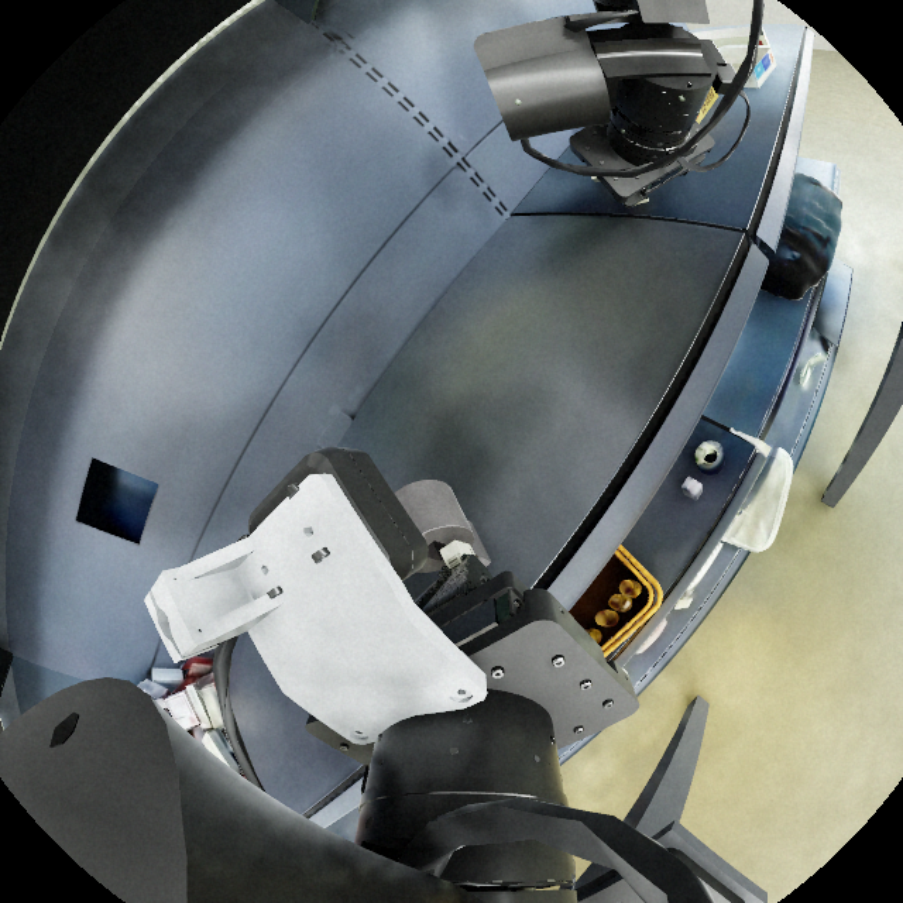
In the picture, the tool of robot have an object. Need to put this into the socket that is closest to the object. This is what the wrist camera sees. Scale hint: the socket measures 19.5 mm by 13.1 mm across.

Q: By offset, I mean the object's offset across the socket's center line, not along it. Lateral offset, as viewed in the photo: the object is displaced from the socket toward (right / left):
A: Right

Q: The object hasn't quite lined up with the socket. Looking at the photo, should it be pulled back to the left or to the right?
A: It should be pulled back to the left.

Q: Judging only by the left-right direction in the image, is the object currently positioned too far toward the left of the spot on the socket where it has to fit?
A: No

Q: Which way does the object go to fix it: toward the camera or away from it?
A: Away from the camera, 4 mm.

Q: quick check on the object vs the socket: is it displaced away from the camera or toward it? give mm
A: toward the camera, 4 mm

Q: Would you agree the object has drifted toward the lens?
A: Yes

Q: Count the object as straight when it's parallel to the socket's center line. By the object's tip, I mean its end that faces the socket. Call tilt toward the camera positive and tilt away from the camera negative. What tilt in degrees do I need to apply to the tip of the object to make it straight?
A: -9°
